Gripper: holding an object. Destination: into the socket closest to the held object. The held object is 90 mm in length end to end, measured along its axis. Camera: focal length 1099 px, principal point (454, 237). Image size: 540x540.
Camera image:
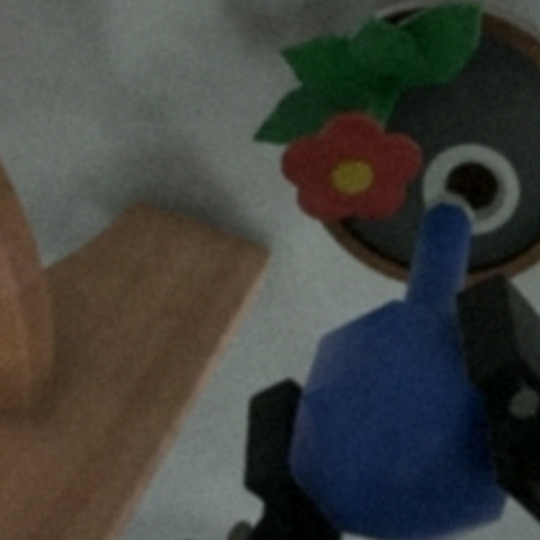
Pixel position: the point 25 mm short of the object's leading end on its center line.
(438, 268)
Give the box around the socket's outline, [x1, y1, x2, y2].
[438, 159, 503, 220]
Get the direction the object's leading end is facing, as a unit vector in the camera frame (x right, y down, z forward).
[0.08, -0.45, 0.89]
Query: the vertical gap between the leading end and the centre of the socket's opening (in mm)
22.4 mm
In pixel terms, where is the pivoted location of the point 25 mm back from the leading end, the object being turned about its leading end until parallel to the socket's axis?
(435, 262)
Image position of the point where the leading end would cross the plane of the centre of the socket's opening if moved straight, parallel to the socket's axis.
(458, 172)
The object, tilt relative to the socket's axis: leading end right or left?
left
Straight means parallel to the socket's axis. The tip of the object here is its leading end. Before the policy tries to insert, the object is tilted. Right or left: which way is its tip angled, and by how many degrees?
Left, 2 degrees
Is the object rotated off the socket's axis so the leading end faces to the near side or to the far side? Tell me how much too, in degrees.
near side, 3°
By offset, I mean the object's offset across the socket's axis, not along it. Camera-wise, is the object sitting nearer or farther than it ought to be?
nearer
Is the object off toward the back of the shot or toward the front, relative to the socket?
Toward the front
